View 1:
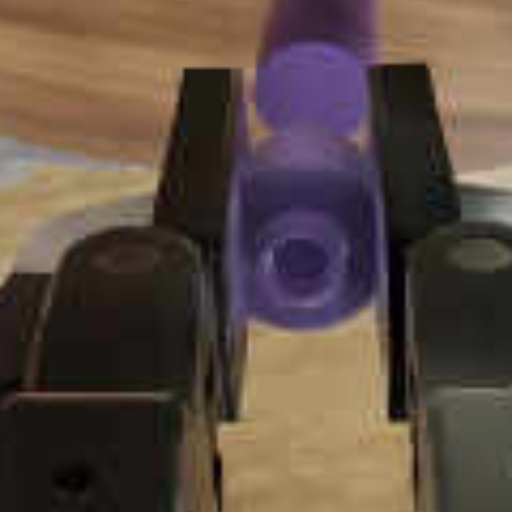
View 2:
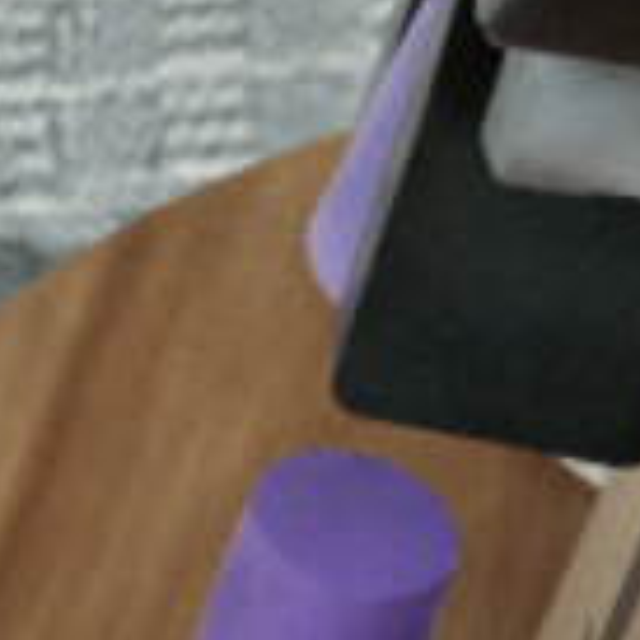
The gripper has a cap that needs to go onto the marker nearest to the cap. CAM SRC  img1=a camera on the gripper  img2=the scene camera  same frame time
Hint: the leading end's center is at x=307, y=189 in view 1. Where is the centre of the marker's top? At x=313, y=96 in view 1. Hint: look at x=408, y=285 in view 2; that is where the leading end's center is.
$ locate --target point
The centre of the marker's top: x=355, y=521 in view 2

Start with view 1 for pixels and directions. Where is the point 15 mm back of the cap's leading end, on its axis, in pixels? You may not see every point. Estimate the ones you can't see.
x=305, y=230
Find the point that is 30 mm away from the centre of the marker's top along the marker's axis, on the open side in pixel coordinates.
x=307, y=207
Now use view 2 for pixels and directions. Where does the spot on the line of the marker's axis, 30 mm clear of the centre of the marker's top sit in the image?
x=483, y=190
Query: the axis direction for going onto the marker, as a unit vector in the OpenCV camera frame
[-0.17, 0.68, 0.71]
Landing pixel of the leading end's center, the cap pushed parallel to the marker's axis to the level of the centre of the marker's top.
x=324, y=511
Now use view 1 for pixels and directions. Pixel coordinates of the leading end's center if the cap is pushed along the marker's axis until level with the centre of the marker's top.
x=311, y=112
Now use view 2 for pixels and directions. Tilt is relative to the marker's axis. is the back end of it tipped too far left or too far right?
right
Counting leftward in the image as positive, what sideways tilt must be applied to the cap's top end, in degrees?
11°
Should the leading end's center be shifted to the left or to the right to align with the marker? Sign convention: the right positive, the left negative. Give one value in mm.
2
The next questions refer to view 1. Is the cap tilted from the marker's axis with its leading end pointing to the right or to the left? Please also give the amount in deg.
0 degrees
